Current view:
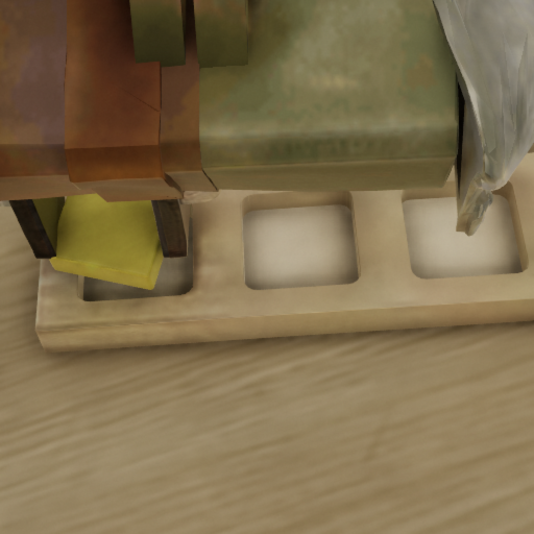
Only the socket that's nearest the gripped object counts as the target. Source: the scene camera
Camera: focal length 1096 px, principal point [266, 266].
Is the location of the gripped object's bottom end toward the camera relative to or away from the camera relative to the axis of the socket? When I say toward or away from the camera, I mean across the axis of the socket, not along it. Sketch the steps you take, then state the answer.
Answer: Bottom at [117, 237], socket at [135, 248]
Gap along the axis ≈ 5.6 mm
Pushed straight in, it lands at [120, 248]
Its miss has a component of 4.4 px away from the camera
Scale that way ≈ 2.66 px/mm
Offset = 4.4 / 2.66 = 1.7 mm
So: away

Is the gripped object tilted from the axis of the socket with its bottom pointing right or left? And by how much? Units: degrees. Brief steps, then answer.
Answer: Bottom at [117, 237]
10 mm back along its center line: [111, 223]
If it were straight, that would be at [112, 219]
The difference has a component of 1.8 px left
At about 3.39 px/mm, that's 1.8 / 3.39 = 0.5 mm
Its upper end leans asin(0.5 / 10) = 3° that way, so its bottom points right
So: right, 3 degrees

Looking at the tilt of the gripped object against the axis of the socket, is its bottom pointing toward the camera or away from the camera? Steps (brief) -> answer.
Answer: Bottom at [117, 237]
10 mm back along its center line: [111, 223]
If it were straight, that would be at [112, 219]
The difference has a component of 3.8 px toward the camera
At about 2.72 px/mm, that's 3.8 / 2.72 = 1.4 mm
Its upper end leans asin(1.4 / 10) = 8° that way, so its bottom points away from the camera
So: away

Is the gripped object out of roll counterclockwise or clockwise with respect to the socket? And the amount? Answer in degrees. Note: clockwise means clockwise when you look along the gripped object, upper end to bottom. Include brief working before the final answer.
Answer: Across its bottom, its midline runs from [68, 227] to [167, 247]
Matched to the socket, that would run from [65, 241] to [169, 234]
So it's rolled about 17° clockwise
So: clockwise, 17 degrees

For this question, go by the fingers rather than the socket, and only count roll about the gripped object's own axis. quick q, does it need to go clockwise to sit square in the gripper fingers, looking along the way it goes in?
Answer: no

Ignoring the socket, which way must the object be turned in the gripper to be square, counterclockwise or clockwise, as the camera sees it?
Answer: It must be turned counterclockwise in the gripper.
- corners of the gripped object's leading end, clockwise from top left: [82, 186], [180, 205], [153, 291], [53, 270]
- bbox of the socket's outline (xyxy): [76, 197, 193, 302]
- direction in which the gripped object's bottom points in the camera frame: [0.05, 0.40, 0.91]
